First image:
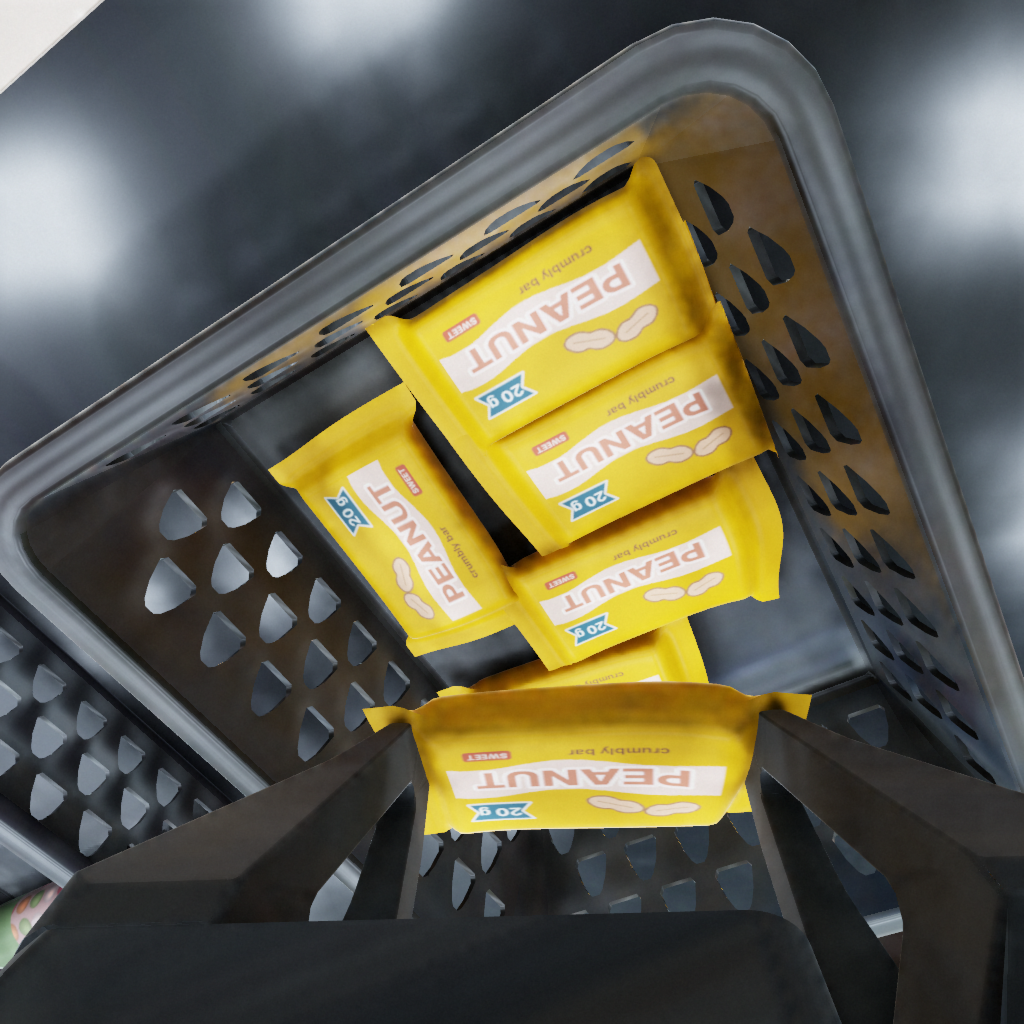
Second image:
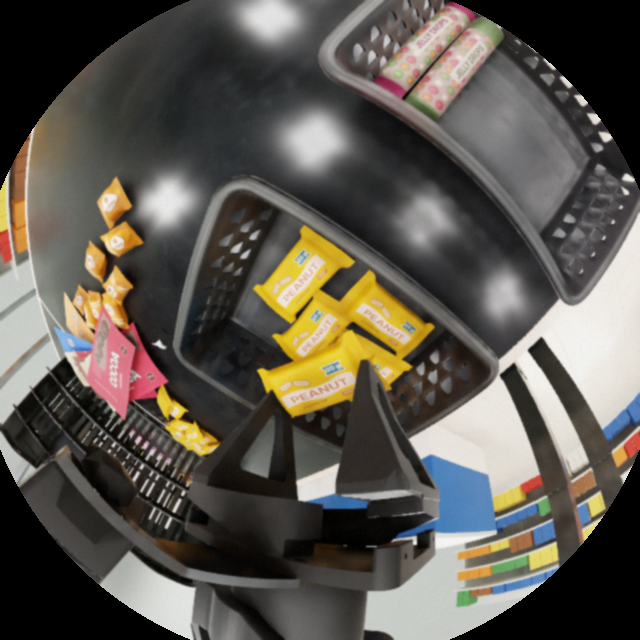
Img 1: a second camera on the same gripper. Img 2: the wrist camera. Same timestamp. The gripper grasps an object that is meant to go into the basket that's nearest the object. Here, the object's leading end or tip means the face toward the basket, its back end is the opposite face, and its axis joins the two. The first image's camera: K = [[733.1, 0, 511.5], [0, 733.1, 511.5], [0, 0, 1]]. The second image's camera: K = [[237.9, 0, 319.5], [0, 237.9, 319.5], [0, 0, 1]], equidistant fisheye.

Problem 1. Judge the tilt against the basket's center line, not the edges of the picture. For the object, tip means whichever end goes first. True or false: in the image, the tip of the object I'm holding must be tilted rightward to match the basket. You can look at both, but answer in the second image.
False
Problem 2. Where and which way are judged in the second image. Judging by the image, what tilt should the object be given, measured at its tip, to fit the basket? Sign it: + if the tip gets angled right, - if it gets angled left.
-4°
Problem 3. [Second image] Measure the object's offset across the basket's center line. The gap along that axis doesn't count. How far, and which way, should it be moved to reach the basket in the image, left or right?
2 mm left
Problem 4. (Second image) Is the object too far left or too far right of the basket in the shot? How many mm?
Right, 2 mm
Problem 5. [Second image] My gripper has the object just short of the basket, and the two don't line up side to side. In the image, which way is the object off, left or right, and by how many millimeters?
Right, 2 mm
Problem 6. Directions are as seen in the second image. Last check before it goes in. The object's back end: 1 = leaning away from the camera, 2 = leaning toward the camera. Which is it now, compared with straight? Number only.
2
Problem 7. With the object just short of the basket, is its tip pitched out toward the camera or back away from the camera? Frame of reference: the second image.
Back away from the camera
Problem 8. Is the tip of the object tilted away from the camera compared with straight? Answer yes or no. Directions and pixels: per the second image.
yes
